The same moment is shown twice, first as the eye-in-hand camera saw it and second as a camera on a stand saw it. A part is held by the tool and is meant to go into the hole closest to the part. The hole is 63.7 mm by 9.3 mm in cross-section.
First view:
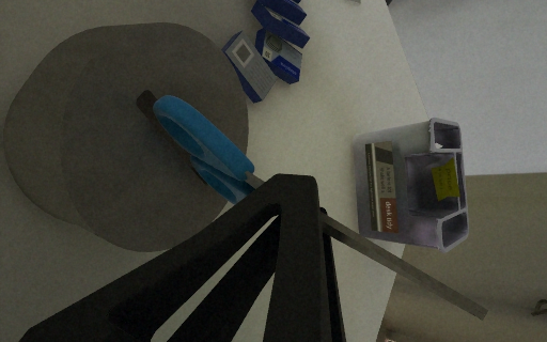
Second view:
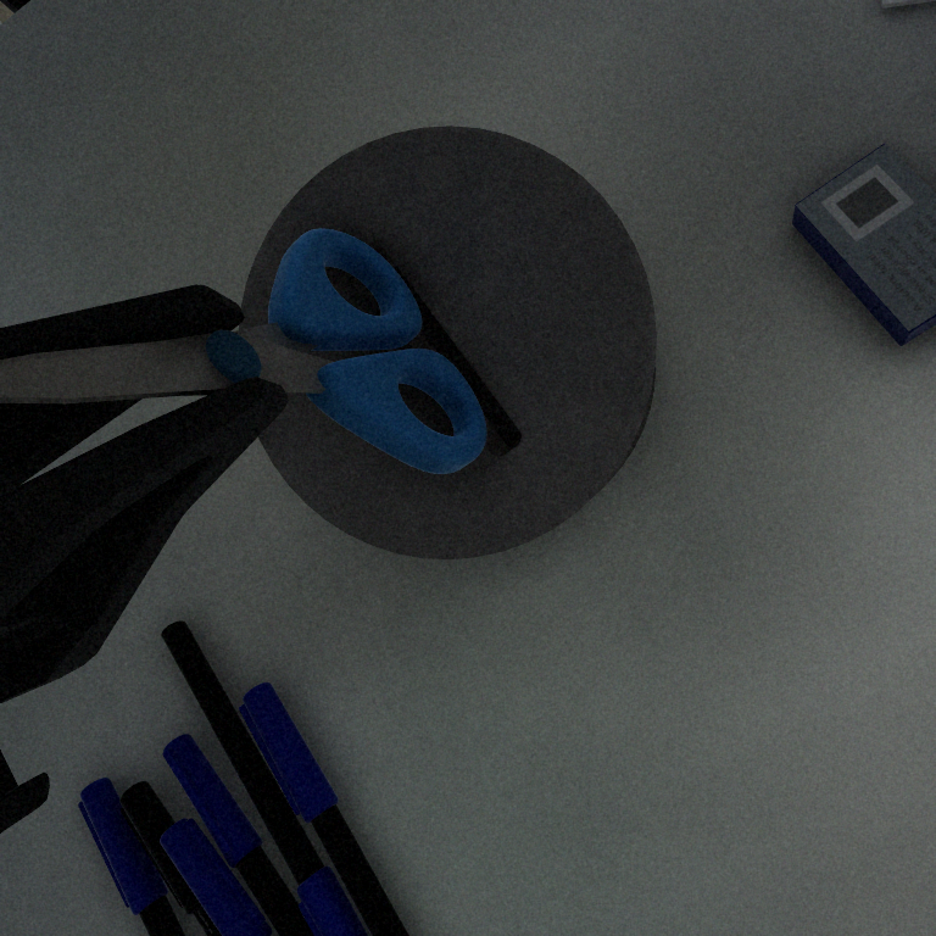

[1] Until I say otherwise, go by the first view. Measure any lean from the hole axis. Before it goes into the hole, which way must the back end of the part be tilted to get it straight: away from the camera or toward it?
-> The back end must be tilted 12° away from the camera.

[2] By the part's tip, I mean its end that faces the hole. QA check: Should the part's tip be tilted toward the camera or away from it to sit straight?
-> The tip should be tilted 12° toward the camera.

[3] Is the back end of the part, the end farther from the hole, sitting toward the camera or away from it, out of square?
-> Toward the camera

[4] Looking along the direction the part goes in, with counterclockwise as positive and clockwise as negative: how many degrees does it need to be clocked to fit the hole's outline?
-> 4°

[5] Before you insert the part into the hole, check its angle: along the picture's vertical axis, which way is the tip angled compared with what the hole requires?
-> Up
